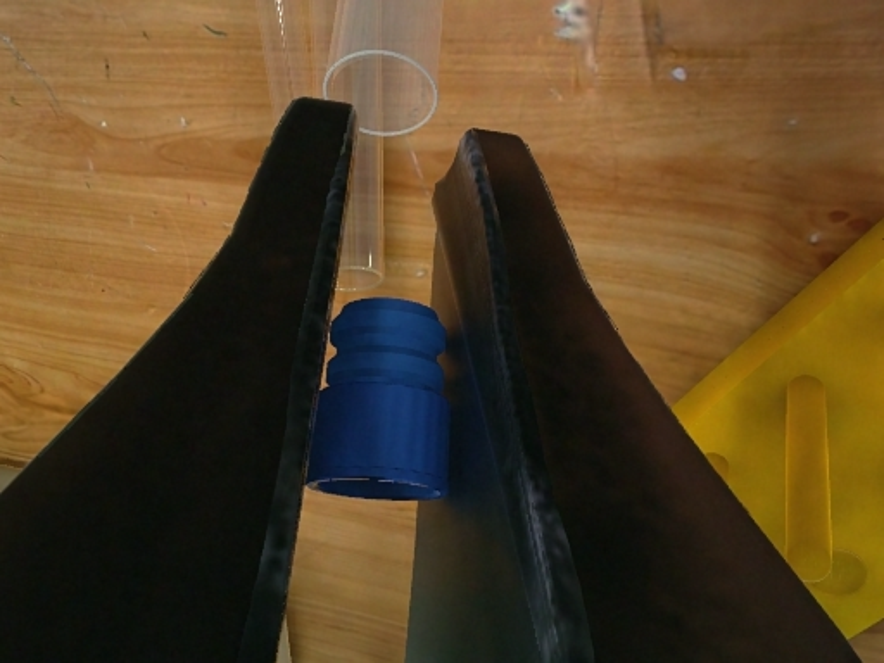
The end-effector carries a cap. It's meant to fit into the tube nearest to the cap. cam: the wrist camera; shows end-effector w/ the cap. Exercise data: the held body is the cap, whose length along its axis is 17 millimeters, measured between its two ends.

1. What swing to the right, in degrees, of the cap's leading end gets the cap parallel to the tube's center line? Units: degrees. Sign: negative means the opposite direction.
0.9
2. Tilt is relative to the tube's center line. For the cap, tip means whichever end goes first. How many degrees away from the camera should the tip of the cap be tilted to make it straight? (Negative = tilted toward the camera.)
11.5°
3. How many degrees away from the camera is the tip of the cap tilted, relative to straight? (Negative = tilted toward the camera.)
-11.5°
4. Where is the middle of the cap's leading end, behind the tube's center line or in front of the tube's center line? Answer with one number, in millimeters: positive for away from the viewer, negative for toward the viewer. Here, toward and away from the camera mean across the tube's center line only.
3.9
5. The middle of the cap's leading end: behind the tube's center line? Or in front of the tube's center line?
Behind
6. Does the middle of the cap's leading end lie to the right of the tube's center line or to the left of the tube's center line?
Right
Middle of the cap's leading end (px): (389, 314)
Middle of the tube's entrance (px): (380, 96)
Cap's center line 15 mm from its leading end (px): (378, 471)
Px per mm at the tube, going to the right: 9.5
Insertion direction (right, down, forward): [0.04, -0.86, 0.50]
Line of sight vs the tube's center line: 45.2°
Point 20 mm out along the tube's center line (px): (363, 251)
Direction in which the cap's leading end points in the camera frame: [0.05, -0.95, 0.32]
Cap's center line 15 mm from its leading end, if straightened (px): (376, 461)
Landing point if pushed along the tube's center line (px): (406, 125)
